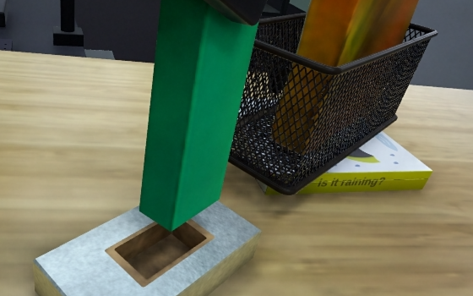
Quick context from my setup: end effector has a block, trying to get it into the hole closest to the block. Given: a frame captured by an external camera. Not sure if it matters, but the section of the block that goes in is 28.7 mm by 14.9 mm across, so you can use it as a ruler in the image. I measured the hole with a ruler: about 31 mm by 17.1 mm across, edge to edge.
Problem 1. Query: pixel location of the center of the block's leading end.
(180, 205)

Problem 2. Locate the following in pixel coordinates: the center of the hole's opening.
(162, 243)

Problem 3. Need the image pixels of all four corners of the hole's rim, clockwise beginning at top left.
(113, 249), (175, 213), (207, 238), (146, 280)

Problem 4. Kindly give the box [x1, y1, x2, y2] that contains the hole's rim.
[113, 213, 207, 280]

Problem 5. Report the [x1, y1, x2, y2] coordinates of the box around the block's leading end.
[138, 182, 219, 232]

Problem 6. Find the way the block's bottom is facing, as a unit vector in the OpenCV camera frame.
[-0.13, 0.87, 0.48]

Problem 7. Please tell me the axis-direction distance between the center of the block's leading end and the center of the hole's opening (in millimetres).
13 mm

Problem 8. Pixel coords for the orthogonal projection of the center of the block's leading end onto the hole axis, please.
(166, 216)

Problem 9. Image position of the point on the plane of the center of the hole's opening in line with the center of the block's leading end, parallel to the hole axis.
(175, 231)

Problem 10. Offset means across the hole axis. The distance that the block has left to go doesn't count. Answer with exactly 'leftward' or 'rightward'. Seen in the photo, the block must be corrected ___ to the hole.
leftward

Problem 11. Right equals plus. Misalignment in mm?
4 mm

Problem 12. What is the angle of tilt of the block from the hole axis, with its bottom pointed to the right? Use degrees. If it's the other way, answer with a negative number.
1

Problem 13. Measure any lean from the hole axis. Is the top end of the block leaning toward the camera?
No

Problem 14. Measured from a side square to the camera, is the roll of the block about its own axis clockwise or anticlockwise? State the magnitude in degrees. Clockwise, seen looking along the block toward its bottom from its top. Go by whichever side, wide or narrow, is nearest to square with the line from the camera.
Clockwise, 34°

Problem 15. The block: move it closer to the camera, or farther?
Closer

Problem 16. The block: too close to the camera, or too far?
Too far

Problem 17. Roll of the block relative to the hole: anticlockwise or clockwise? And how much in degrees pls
Anticlockwise, 4°

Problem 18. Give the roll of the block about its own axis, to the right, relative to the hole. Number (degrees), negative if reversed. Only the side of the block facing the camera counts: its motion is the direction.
4
